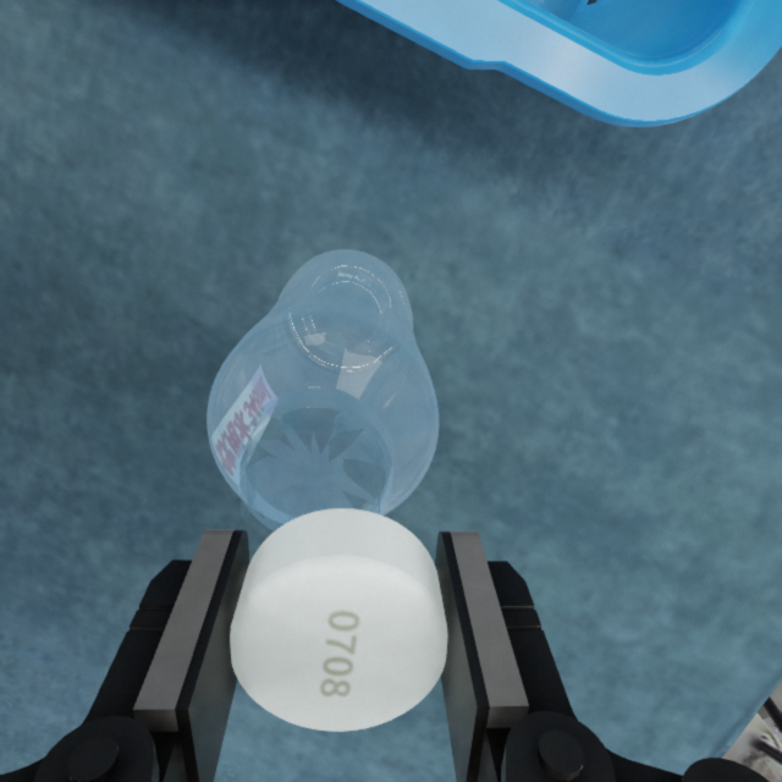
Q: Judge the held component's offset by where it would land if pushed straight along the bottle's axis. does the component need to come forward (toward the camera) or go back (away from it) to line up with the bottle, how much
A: forward, 11.1 mm

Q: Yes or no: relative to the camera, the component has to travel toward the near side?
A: Yes

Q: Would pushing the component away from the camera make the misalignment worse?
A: Yes

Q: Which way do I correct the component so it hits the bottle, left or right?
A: left
